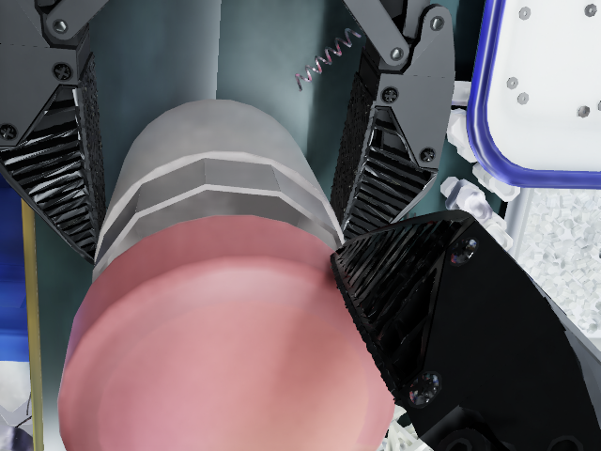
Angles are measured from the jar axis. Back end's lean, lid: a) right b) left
a

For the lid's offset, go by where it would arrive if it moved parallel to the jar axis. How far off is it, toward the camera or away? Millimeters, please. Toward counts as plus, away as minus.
-8.4 mm

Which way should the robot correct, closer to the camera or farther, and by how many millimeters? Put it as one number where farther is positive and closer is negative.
-8.4 mm

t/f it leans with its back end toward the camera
false

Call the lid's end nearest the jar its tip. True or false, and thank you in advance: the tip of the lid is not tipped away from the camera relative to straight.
True

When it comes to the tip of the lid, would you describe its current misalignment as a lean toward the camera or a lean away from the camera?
Toward

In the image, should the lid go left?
No
